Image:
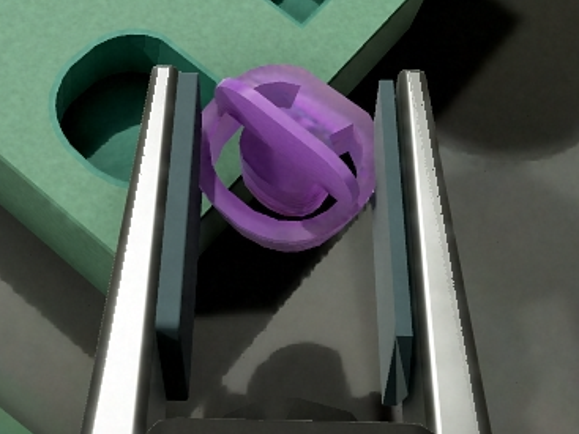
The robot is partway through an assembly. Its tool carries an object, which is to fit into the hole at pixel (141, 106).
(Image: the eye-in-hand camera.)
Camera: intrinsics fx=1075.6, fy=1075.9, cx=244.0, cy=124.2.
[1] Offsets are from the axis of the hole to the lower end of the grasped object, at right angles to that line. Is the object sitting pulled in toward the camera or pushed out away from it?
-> Pulled in toward the camera, 12.5 mm.
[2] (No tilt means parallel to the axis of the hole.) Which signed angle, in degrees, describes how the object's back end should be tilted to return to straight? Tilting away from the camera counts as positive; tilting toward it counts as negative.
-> +6°
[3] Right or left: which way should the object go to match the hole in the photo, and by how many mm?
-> Left, 26.6 mm
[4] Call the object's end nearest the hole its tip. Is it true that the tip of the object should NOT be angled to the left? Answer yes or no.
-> no
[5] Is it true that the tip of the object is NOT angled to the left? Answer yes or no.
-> yes
